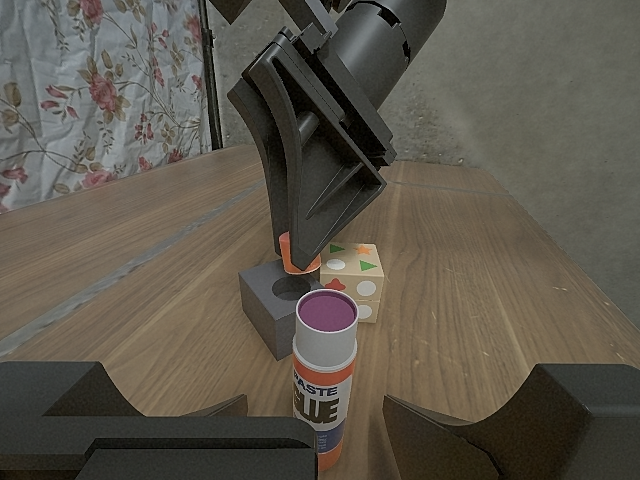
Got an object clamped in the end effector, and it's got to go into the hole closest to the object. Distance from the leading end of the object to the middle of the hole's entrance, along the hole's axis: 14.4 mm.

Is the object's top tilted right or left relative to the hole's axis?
Left

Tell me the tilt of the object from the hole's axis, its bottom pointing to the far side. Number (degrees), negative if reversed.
-11

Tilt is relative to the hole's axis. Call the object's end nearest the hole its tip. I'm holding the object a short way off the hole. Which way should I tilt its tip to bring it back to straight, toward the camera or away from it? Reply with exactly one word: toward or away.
away
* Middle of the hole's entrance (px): (291, 287)
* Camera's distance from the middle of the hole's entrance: 21.0 cm

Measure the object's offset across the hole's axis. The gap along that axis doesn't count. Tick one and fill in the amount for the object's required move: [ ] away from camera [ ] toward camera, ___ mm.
Toward camera, 7.0 mm

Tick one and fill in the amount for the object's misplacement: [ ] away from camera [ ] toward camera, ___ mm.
Away from camera, 7.0 mm
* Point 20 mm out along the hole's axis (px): (291, 265)
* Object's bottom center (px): (302, 266)
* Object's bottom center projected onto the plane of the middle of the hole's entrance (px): (302, 281)

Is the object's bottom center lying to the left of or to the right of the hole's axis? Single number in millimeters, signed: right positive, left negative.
+8.4

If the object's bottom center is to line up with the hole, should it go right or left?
Left
